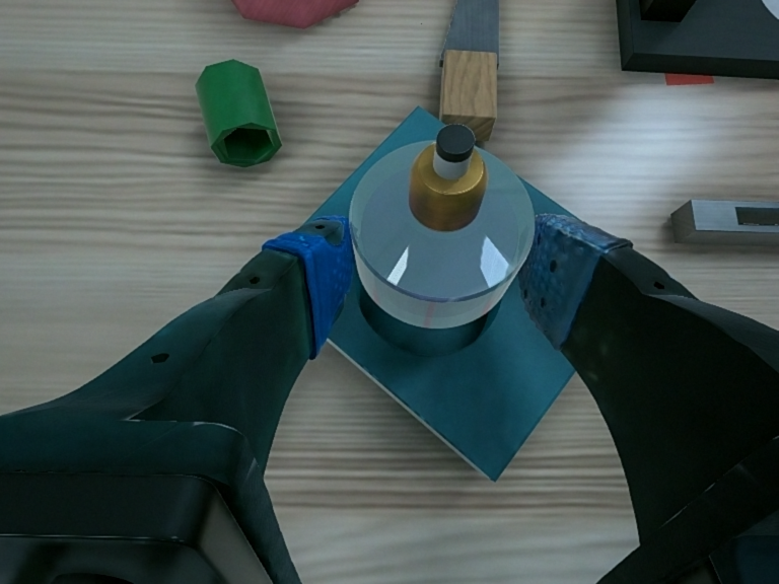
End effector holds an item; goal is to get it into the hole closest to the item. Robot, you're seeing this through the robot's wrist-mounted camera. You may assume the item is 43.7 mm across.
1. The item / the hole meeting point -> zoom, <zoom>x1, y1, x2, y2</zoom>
<zoom>230, 100, 610, 480</zoom>
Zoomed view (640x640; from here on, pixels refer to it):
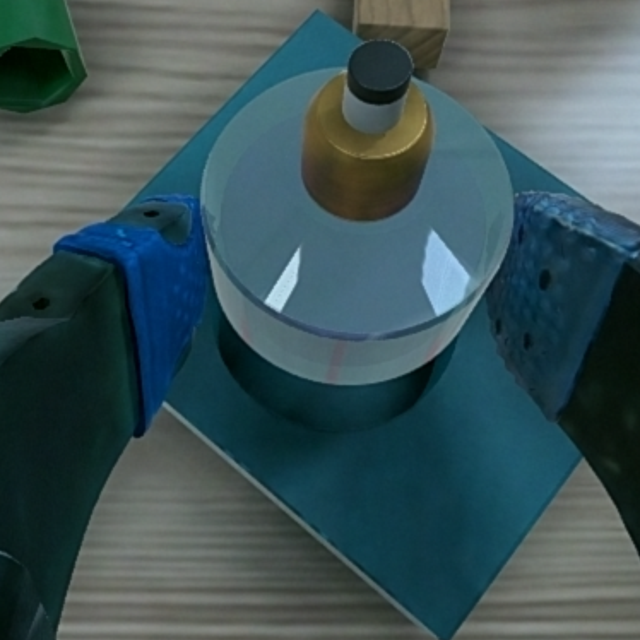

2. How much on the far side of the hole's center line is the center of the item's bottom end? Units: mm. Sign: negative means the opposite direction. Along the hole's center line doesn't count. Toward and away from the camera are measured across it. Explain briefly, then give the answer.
Leading end at [344, 259], hole at [335, 305]
Gap along the axis ≈ 13.8 mm
Pushed straight in, it lands at [337, 286]
Its miss has a component of 19.6 px away from the camera
Scale that way ≈ 5.2 px/mm
Offset = 19.6 / 5.2 = 3.8 mm
Answer: 3.8

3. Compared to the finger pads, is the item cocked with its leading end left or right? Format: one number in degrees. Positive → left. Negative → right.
0

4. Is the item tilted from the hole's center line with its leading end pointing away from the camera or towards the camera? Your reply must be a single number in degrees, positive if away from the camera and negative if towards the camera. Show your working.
Leading end at [344, 259]
30 mm back along its center line: [363, 157]
If it were straight, that would be at [365, 177]
The difference has a component of 18.4 px away from the camera
At about 7.06 px/mm, that's 18.4 / 7.06 = 2.6 mm
Its top leans asin(2.6 / 30) = 5° that way, so its leading end points towards the camera
Answer: -5

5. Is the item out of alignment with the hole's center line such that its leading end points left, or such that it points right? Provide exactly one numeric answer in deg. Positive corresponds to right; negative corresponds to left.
2

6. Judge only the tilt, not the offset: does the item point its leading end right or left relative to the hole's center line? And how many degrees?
Right, 2°

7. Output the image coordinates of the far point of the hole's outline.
[364, 195]

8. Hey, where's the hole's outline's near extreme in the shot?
[303, 426]

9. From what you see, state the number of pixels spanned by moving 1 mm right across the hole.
5.5

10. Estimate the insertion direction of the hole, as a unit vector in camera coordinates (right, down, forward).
[0.00, 0.27, 0.96]

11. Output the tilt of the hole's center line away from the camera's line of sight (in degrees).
18°

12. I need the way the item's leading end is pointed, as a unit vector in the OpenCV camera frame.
[0.01, 0.36, 0.93]

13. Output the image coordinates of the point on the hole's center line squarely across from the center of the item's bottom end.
[341, 281]
